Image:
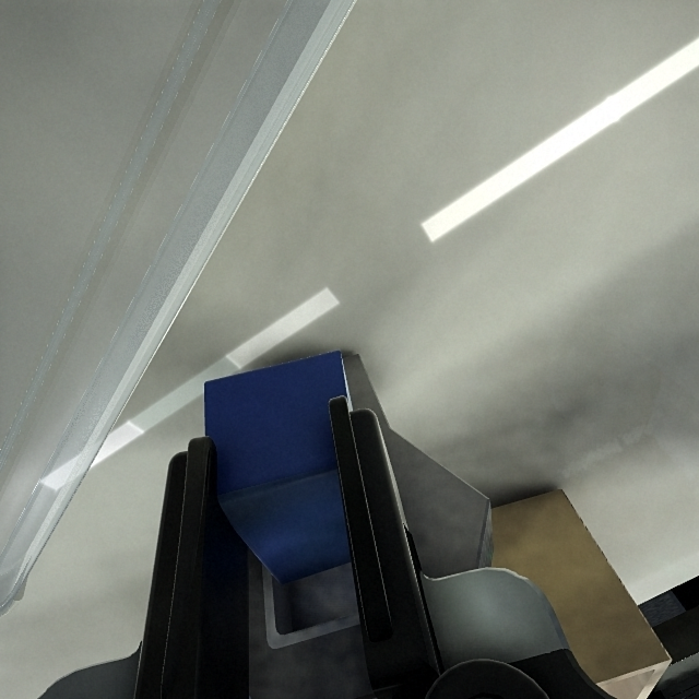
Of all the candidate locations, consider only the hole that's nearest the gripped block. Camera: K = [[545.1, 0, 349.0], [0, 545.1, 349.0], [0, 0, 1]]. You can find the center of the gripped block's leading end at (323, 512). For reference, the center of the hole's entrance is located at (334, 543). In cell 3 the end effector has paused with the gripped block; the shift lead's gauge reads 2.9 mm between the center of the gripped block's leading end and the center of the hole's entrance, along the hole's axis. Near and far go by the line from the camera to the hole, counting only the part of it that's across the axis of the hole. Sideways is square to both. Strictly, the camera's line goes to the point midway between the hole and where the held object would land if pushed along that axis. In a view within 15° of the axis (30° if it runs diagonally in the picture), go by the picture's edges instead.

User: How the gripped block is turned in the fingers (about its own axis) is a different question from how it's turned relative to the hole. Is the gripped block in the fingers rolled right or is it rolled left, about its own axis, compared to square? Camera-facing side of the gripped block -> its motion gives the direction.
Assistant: Right
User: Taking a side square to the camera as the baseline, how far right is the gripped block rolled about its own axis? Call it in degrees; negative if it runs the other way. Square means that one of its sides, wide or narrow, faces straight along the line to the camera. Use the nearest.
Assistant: -12
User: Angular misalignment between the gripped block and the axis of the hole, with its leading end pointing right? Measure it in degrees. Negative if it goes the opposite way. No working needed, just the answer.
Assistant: 1
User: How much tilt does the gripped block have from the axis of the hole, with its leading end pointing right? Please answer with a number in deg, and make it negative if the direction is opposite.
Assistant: 1
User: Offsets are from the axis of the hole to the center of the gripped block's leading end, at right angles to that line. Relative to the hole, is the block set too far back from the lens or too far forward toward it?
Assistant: Too far back from the lens, 5.1 mm.
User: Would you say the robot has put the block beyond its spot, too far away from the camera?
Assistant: Yes
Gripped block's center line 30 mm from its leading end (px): (275, 408)
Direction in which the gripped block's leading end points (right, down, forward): [0.22, 0.73, 0.65]
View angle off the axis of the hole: 31°
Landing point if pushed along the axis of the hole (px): (327, 520)
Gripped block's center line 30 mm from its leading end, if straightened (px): (278, 407)
